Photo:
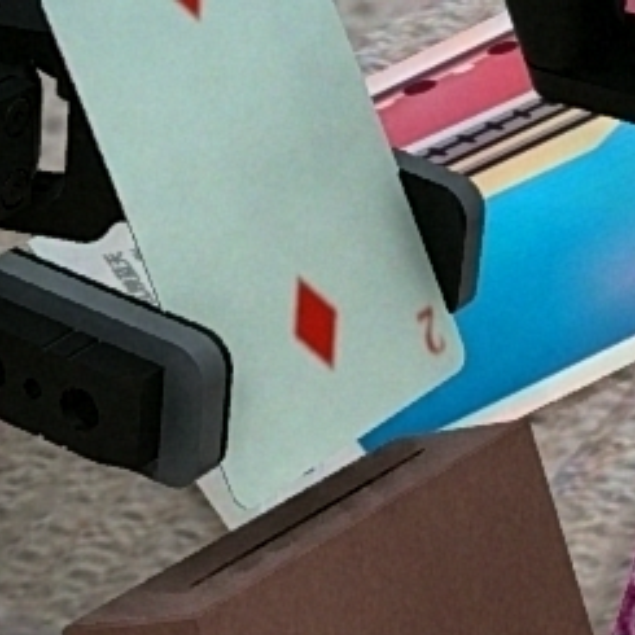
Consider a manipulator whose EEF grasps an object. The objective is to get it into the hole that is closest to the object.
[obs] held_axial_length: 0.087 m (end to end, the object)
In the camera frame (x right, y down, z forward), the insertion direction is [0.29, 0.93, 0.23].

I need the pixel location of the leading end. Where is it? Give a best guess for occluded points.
[359, 437]
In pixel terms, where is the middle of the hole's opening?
[310, 516]
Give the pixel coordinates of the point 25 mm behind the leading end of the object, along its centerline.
[295, 273]
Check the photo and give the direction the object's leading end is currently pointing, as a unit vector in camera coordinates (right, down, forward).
[0.36, 0.90, 0.23]
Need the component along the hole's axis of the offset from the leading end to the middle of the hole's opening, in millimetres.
11
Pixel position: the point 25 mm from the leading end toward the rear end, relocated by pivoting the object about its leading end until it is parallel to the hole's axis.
[306, 269]
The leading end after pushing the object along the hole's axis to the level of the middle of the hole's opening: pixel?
[381, 510]
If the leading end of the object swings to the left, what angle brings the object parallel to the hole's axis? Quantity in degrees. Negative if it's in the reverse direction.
4
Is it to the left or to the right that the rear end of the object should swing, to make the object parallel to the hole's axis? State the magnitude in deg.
4 deg right
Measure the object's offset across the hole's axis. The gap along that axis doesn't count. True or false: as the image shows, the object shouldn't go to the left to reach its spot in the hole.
False
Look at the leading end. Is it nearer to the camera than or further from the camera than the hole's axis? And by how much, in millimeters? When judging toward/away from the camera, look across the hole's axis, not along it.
11 mm nearer
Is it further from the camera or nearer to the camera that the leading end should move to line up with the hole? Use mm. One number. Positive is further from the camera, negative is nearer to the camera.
11
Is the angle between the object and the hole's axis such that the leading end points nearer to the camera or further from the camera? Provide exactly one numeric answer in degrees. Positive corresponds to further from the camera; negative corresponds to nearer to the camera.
0
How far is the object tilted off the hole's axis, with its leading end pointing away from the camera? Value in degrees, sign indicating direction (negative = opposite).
0
